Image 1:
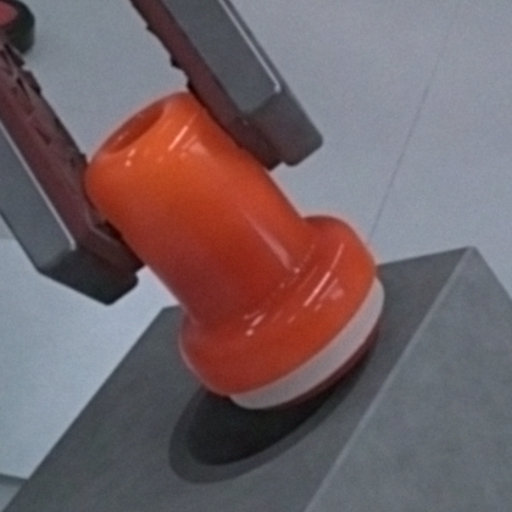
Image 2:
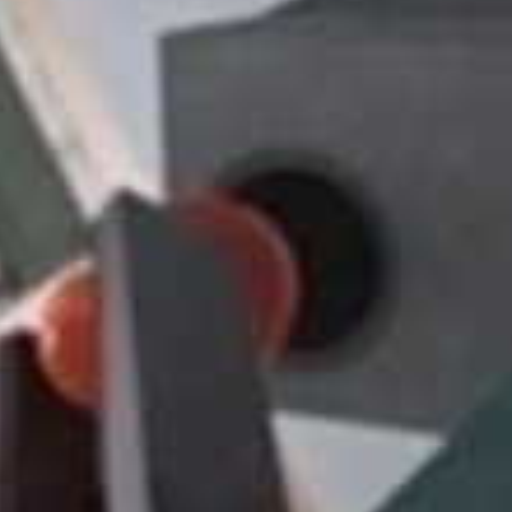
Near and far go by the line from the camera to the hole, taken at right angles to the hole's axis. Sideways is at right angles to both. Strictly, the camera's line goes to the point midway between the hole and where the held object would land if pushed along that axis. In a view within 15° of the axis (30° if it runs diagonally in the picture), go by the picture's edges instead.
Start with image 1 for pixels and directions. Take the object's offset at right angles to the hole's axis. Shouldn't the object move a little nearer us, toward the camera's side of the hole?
No

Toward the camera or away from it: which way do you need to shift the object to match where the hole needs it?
Away

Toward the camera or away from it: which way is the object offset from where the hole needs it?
Toward

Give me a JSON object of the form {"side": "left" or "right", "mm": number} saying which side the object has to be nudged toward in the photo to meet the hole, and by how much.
{"side": "left", "mm": 7}

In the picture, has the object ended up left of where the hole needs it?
No
